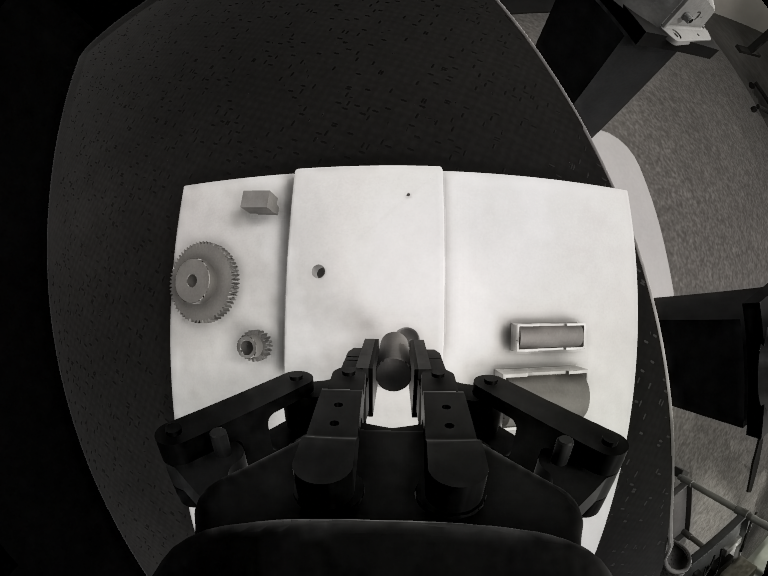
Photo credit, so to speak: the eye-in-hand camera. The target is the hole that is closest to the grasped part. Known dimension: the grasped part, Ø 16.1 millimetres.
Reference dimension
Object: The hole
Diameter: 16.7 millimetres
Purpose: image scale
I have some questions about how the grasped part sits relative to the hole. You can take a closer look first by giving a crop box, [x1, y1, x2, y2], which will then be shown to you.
[330, 310, 430, 410]
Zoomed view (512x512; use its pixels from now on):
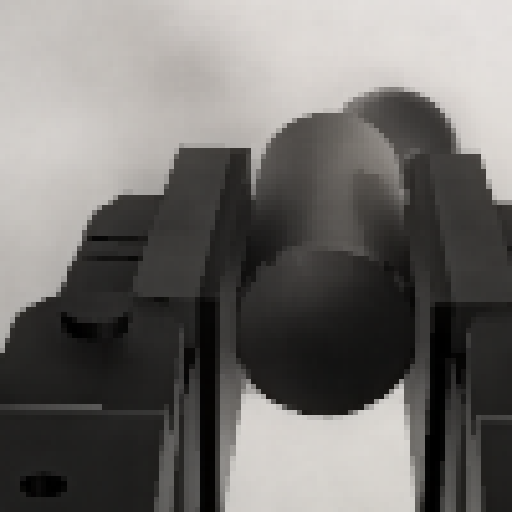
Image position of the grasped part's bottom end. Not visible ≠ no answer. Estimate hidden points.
(329, 179)
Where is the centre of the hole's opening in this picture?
(390, 156)
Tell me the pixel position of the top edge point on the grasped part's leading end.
(328, 110)
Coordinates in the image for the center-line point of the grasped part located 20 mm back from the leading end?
(327, 231)
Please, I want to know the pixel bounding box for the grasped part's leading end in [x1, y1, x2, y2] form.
[257, 110, 400, 247]
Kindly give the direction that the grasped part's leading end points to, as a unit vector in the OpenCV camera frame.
[0.04, -0.09, 0.99]
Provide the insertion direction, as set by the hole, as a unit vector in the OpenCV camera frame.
[0.06, 0.08, 1.00]
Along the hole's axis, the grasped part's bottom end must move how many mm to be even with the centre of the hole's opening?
Hard to tell from nearly end-on: probably 9 to 31 mm. A look from the side would settle it.
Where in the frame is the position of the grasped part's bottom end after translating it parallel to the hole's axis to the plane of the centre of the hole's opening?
(333, 164)
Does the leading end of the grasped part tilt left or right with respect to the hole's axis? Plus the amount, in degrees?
1 degree left
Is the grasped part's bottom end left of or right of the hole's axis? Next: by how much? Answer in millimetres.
7.0 mm left
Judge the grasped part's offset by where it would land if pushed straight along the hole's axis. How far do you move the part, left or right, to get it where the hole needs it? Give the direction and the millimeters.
7.0 mm right
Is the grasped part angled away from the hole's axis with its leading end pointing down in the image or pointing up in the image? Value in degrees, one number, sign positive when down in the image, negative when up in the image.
-10
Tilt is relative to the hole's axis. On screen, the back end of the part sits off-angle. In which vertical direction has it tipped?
Down
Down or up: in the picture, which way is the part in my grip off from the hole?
down
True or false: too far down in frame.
True
